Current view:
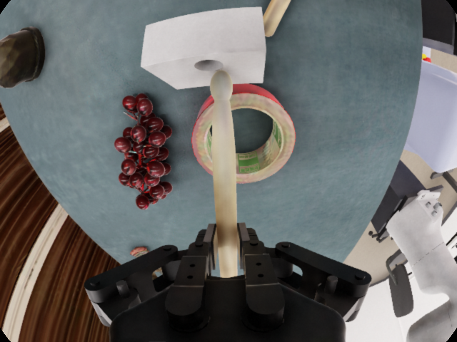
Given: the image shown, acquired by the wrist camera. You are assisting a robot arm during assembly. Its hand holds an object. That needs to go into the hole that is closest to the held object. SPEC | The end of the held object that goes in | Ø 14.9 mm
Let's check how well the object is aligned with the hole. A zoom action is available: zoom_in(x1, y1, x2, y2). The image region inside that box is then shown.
zoom_in(160, 50, 270, 160)
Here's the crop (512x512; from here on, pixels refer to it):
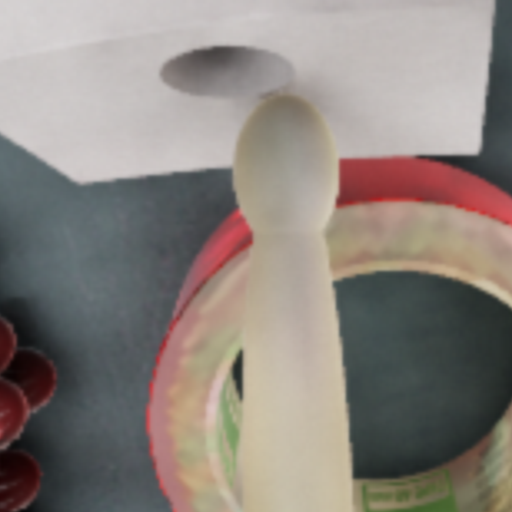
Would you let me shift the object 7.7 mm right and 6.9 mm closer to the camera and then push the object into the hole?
No. That move goes the wrong way. Swing the object's rear end 9° closer to the camera, pivoting on its leading end. Shift the object 7.7 mm left and 6.9 mm closer to the camera. Then push it straight in.
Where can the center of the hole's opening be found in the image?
(227, 73)
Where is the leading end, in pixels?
(283, 93)
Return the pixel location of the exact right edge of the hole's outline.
(294, 72)
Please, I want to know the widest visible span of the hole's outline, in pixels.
135
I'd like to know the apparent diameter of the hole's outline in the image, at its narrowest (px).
52
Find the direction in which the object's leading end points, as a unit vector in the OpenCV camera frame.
[-0.03, -0.96, -0.29]
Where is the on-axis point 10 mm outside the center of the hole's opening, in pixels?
(227, 140)
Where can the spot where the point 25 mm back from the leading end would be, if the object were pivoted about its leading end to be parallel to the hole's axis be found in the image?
(286, 259)
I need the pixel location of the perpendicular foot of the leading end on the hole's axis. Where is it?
(227, 76)
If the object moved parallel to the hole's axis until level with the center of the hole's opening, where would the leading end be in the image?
(283, 91)
